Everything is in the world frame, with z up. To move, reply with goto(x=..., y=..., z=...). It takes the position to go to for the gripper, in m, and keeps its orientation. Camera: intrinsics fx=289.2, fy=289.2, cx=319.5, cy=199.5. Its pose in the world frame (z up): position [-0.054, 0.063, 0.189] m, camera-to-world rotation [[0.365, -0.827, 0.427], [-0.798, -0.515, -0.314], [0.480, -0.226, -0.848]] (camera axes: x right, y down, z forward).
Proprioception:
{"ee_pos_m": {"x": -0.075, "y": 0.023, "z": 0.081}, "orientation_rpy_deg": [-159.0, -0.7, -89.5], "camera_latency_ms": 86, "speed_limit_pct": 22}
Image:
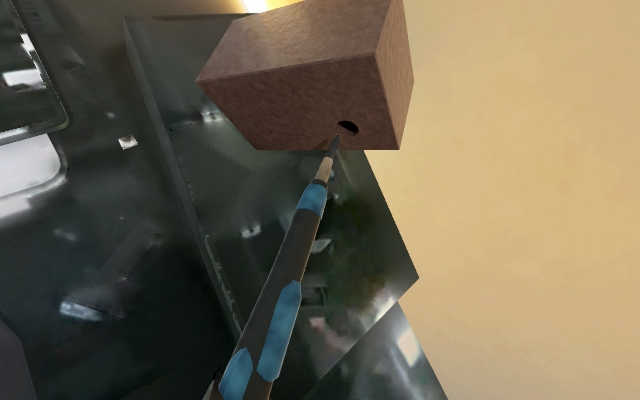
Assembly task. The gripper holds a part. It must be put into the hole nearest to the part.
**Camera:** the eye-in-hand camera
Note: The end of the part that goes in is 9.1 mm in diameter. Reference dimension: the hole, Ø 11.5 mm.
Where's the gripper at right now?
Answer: {"x": -0.075, "y": 0.023, "z": 0.081}
